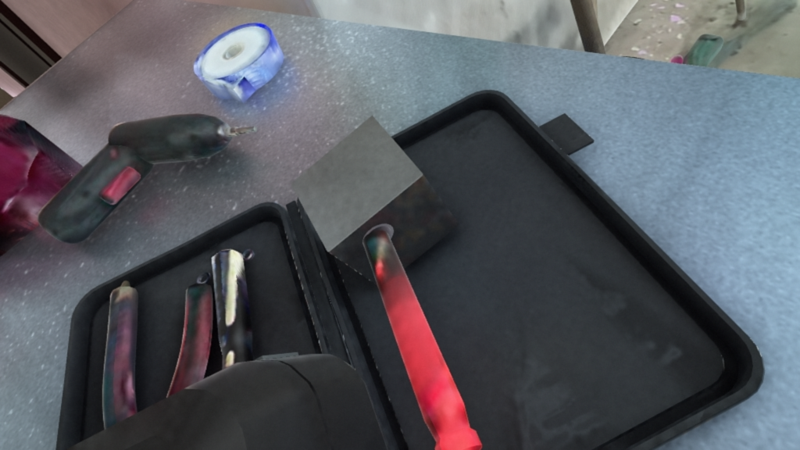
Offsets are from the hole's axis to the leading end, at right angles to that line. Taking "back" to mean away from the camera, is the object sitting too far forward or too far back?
too far forward

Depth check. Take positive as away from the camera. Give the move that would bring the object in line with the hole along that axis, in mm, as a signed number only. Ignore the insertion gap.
+17.7

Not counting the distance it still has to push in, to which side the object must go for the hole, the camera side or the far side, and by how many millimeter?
To the far side, 17.7 mm.

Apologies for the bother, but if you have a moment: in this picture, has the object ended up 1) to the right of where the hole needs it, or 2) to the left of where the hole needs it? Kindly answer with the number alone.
2

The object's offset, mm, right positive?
-1.7 mm

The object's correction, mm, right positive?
1.7 mm

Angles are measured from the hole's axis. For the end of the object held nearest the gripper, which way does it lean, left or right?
left

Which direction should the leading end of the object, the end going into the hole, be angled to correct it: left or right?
left
